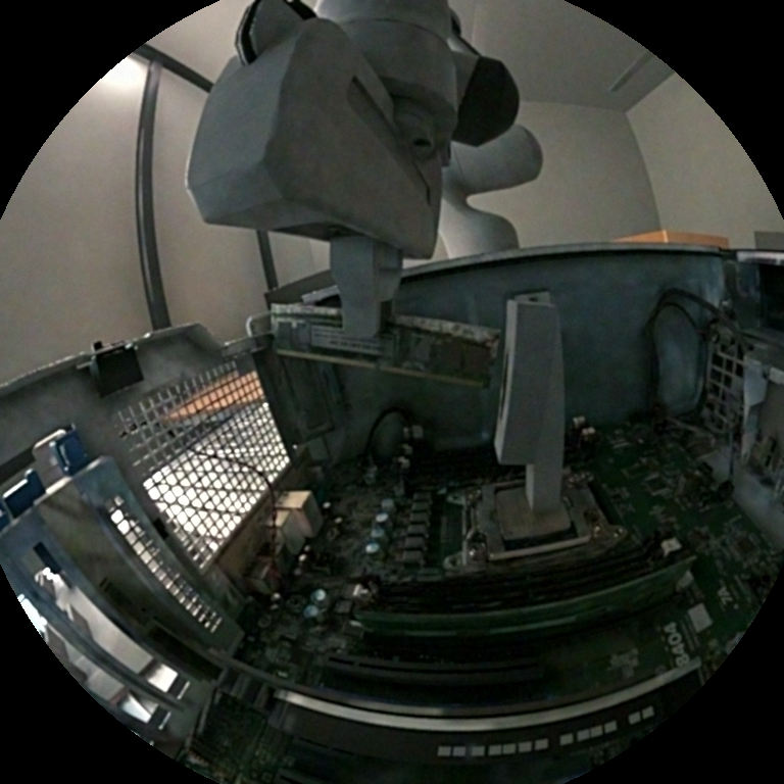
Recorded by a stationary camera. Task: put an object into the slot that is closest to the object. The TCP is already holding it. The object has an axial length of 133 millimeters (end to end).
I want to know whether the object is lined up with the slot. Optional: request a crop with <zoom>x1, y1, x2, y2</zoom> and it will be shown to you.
<zoom>280, 230, 600, 550</zoom>
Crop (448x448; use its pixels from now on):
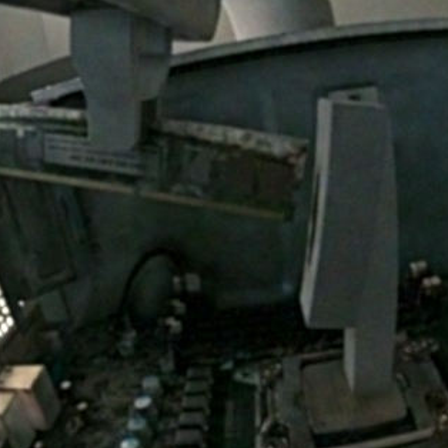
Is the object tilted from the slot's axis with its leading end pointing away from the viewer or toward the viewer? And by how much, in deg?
4 degrees toward
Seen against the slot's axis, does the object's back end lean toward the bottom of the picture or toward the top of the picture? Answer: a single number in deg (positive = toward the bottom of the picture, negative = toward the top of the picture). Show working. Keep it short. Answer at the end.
Leading end at (300, 182)
50 mm back along its center line: (167, 160)
If it were straight, that would be at (163, 179)
The difference has a component of 19.2 px toward the top of the picture
At about 2.67 px/mm, that's 19.2 / 2.67 = 7.2 mm
Its back end leans asin(7.2 / 50) = 8° that way, so its leading end points toward the bottom of the picture
Final answer: -8
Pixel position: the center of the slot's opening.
(314, 221)
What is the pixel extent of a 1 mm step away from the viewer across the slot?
0.6
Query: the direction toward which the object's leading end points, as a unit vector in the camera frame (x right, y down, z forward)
[0.95, 0.18, -0.24]
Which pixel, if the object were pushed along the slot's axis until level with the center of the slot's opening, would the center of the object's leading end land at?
(311, 183)
